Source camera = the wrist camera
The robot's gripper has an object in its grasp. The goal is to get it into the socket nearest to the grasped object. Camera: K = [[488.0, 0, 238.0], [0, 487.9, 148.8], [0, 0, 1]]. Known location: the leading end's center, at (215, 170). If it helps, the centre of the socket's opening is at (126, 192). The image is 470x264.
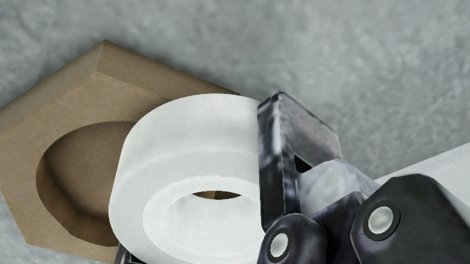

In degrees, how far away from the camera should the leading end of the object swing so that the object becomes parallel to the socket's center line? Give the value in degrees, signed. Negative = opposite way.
3.4
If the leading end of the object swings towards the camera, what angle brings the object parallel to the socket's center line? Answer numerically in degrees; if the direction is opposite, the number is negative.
-3.4
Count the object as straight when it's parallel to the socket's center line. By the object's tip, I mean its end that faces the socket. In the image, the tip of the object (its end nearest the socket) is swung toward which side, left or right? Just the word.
right
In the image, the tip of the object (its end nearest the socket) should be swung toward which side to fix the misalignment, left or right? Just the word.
left
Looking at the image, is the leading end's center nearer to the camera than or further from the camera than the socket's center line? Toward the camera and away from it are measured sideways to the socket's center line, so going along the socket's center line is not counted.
Nearer
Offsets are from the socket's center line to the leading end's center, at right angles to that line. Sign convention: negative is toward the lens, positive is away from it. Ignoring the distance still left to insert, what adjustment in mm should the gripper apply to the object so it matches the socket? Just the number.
18.2
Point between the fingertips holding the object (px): (220, 172)
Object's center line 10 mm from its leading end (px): (214, 198)
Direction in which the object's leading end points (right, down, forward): [0.00, -0.69, 0.72]
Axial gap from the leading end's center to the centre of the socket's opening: 8.2 mm
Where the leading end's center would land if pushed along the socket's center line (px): (214, 151)
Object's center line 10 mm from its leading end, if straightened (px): (217, 196)
